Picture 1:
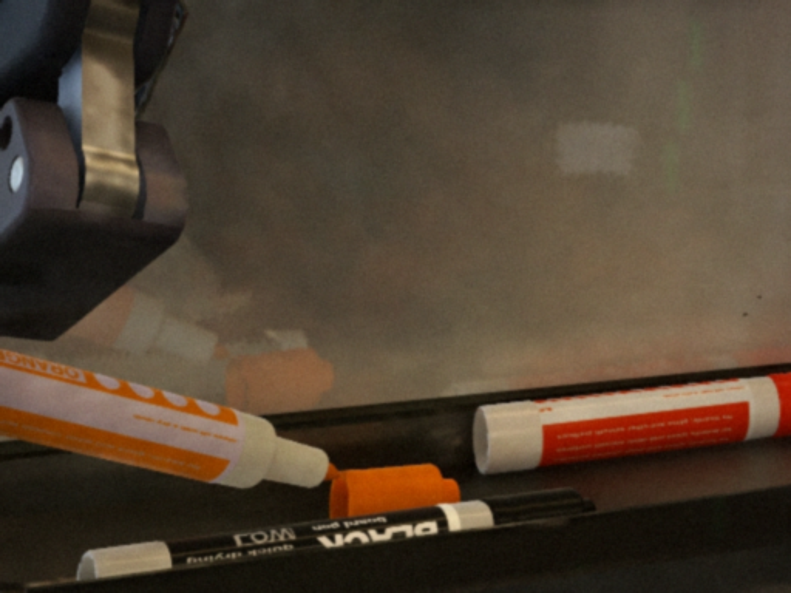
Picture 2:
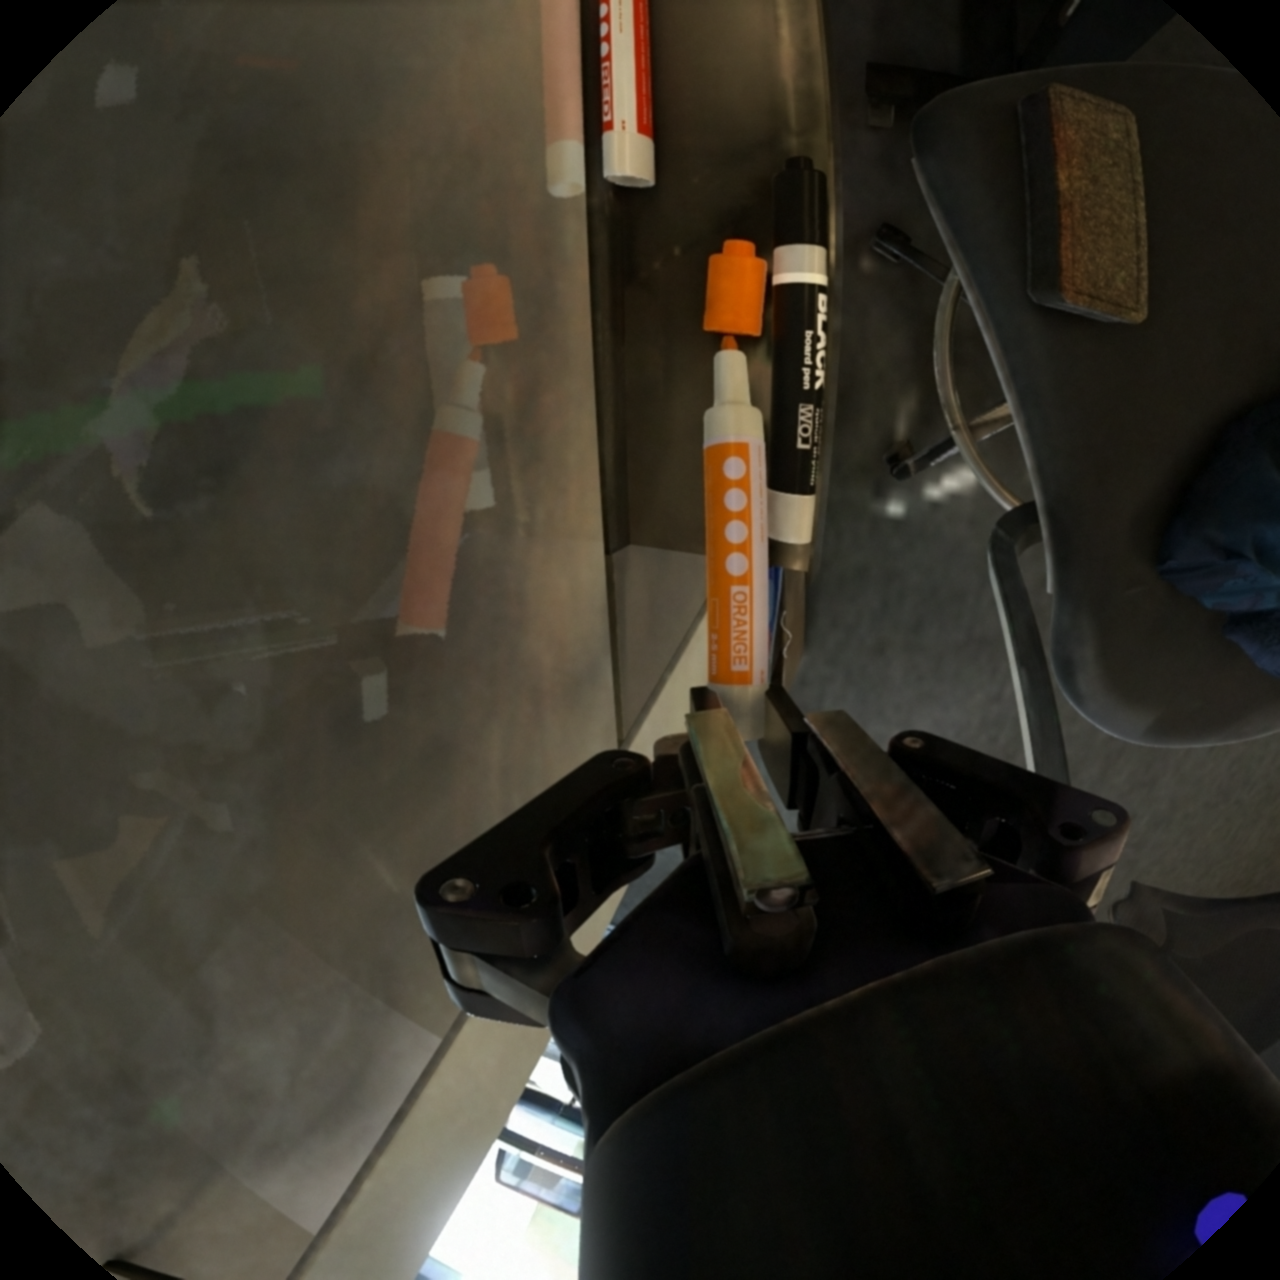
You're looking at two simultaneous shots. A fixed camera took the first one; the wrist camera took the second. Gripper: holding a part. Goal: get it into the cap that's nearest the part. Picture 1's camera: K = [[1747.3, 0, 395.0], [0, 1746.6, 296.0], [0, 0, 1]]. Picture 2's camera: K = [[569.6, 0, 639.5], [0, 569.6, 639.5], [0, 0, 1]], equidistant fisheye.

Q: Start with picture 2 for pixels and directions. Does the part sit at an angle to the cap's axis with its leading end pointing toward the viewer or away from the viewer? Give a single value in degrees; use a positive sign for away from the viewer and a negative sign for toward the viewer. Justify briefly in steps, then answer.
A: If it were straight, the part would be seen about 88° from end-on
It's seen about 63° from end-on
Its rear end leans 88 - 63 = 25° toward the viewer, so its leading end points away from the viewer
Answer: +25
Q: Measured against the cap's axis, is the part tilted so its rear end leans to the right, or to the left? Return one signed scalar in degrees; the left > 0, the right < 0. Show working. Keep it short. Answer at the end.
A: Leading end at (728, 336)
50 mm back along its center line: (735, 497)
If it were straight, that would be at (712, 494)
The difference has a component of 22.1 px to the right
At about 3.36 px/mm, that's 22.1 / 3.36 = 6.6 mm
Its rear end leans asin(6.6 / 50) = 8° that way, so its leading end points to the left
Answer: -8
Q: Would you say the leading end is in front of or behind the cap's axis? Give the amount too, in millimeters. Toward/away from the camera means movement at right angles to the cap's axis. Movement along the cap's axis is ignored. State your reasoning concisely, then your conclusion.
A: Picture 2: leading end at (728, 336), cap at (731, 332)
Picture 1: leading end at (337, 474), cap at (339, 507)
Let g be the gap along the axis, d the offset away from picture 2's camera, and s the offset to the right in picture 2
s ≈ -0.9 mm
In picture 2 it looks 1.4 mm out along the axis: 1.0 g + 0.04 d = 1.4
In picture 1 it looks -8.0 mm across the axis (down is positive): 0.81 d + 0.59 s = -8.0
Solving: g = 1.8 mm, d = -9.2 mm
Answer: in front, 9.2 mm
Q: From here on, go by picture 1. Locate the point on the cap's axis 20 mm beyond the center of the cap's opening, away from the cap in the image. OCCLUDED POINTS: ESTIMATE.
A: (260, 509)
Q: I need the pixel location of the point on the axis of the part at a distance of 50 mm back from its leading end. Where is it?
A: (169, 418)
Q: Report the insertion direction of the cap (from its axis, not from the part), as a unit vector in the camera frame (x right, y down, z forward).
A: [0.95, 0.01, 0.33]
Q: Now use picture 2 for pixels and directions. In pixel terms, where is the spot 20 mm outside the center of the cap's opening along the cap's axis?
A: (726, 393)
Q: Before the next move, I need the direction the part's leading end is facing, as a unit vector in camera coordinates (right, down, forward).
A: [-0.01, -1.00, -0.06]
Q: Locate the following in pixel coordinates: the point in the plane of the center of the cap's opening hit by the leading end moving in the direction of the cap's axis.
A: (729, 330)
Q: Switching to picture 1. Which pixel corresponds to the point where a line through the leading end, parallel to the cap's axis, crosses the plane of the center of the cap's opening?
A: (344, 474)
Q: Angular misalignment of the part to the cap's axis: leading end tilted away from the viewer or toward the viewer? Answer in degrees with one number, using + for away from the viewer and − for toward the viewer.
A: +21
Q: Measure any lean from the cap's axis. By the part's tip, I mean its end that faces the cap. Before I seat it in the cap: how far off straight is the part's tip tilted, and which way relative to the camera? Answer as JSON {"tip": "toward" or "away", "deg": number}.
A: {"tip": "away", "deg": 21}
